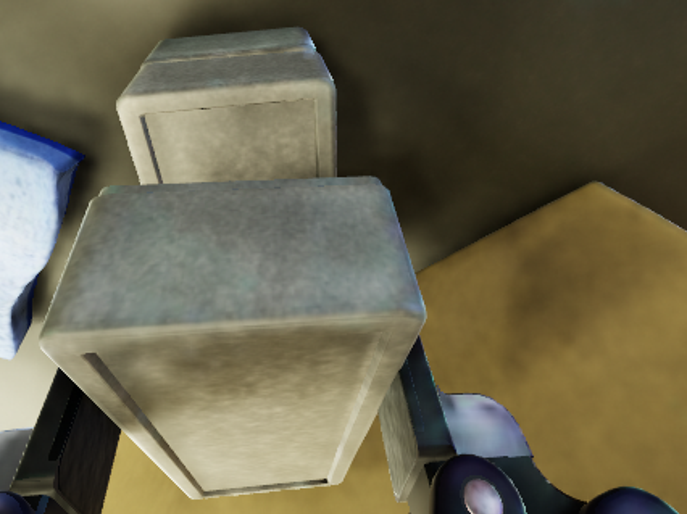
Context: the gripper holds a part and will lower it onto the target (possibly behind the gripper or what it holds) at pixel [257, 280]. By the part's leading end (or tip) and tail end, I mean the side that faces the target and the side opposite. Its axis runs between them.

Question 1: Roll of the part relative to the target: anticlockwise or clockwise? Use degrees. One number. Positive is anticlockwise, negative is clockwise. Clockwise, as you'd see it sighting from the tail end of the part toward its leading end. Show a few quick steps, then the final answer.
Across its leading end, its midline runs from (168, 337) to (346, 325)
Matched to the target, that would run from (169, 340) to (347, 322)
So it's rolled about 4° clockwise
Final answer: -4
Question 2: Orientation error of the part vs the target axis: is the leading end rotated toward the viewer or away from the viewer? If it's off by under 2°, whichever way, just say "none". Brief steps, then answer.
If it were straight, the part would be seen about 52° from end-on
It's seen about 65° from end-on
Its tail end leans 65 - 52 = 13° away from the viewer, so its leading end points toward the viewer
Final answer: Toward
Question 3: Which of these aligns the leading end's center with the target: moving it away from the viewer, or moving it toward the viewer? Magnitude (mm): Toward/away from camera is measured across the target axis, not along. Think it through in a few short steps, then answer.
Leading end at (259, 331), target at (257, 280)
Gap along the axis ≈ 16.2 mm
Pushed straight on, it lands at (258, 288)
Its miss has a component of 8.6 px away from the viewer
Scale that way ≈ 2.24 px/mm
Offset = 8.6 / 2.24 = 3.8 mm
Final answer: 3.8 mm toward
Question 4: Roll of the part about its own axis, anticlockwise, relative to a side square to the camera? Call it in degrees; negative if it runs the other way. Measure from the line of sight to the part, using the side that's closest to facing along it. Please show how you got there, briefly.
Across its leading end, its midline runs from (168, 337) to (346, 325)
Square to the camera, that would run from (167, 335) to (346, 327)
So it's rolled about 2° anticlockwise
Final answer: +2
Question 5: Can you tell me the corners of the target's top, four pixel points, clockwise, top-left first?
(109, 95), (337, 74), (341, 385), (208, 404)
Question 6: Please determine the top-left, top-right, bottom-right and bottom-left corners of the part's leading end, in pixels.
(97, 181), (382, 171), (330, 397), (200, 407)
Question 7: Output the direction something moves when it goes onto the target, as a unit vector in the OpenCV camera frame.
[-0.11, -0.52, 0.85]
